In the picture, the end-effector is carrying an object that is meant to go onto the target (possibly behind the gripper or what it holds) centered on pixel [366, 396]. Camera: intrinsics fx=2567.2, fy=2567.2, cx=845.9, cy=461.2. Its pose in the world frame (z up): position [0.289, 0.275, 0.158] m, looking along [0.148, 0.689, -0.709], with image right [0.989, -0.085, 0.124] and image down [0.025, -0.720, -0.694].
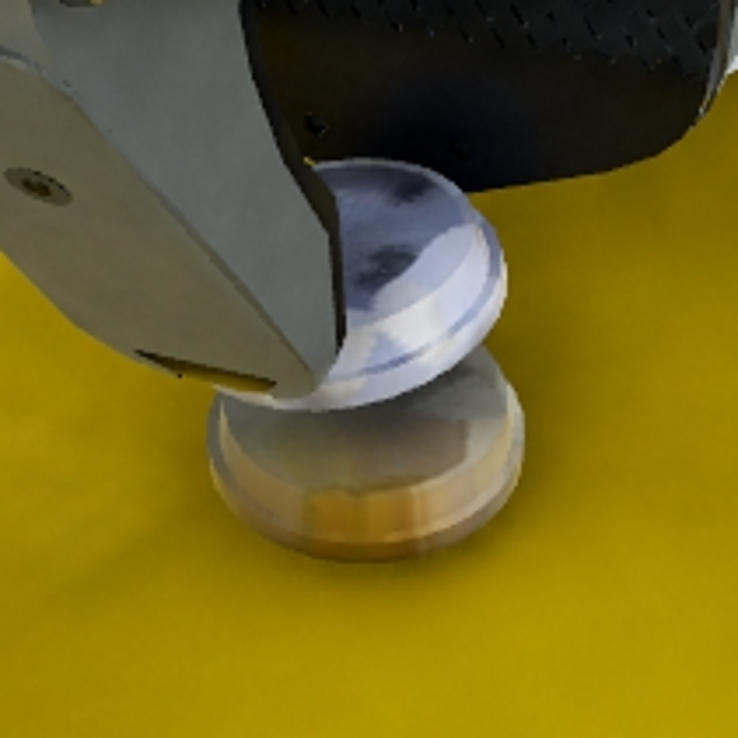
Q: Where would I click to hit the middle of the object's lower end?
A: [346, 309]
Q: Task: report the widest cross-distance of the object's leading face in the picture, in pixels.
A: 329 px
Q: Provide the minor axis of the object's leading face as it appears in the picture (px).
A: 192 px
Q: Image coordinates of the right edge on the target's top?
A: [509, 394]
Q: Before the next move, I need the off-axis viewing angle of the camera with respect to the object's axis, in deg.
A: 54°
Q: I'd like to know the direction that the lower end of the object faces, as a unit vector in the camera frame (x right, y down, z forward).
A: [0.08, 0.74, 0.66]
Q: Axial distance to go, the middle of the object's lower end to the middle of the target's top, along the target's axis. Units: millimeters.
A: 9.0 mm
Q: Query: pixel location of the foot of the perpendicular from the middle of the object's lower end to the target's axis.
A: [365, 316]
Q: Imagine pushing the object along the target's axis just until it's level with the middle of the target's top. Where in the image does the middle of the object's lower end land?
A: [348, 389]
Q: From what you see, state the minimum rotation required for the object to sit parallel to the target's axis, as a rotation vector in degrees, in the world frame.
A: [5, 11, 0]
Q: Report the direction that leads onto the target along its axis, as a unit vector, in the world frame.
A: [0.00, 0.00, -1.00]
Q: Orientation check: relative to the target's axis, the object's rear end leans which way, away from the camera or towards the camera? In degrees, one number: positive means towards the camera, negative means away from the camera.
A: -6
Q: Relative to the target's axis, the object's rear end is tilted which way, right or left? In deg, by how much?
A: Left, 11°
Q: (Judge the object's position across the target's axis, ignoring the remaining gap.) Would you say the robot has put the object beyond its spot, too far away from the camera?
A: Yes
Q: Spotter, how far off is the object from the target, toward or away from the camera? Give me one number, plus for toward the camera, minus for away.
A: -0.8 mm
